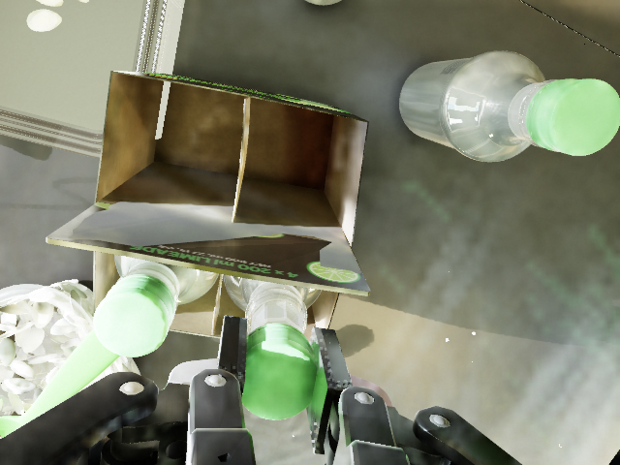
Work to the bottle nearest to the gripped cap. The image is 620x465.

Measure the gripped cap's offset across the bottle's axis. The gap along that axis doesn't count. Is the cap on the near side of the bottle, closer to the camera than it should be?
Yes
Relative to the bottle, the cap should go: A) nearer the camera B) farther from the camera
B
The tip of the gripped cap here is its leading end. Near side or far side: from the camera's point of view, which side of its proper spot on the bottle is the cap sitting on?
Near side
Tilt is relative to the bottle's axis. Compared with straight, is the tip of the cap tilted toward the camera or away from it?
The tip is tilted 5° away from the camera.
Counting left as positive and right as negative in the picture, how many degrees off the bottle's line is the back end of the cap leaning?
-2°
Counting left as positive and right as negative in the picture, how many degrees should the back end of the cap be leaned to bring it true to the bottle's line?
2°
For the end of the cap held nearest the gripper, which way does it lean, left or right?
right
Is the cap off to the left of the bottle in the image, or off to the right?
It's off to the left.
